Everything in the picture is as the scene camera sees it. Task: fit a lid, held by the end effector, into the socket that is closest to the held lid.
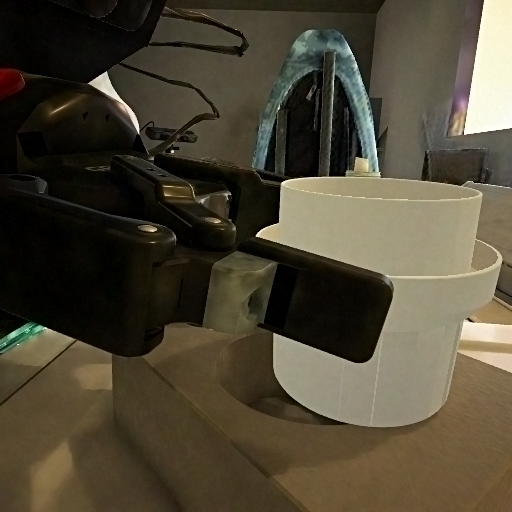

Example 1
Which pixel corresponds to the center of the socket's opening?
(306, 367)
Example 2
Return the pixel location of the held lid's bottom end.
(356, 372)
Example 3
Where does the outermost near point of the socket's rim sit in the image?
(293, 421)
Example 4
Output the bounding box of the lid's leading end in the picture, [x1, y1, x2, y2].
[273, 334, 446, 429]
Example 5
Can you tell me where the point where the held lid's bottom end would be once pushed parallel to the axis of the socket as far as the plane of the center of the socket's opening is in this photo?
(355, 381)
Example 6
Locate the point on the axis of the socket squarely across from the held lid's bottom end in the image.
(306, 360)
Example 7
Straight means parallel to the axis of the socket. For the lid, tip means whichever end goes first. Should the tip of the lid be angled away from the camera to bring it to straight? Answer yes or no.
no
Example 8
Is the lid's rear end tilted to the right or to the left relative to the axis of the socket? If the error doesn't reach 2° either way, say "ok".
ok
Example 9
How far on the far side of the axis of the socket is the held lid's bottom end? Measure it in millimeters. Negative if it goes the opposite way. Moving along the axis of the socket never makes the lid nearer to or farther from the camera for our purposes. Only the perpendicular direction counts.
-3.9
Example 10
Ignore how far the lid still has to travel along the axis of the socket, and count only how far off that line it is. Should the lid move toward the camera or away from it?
away
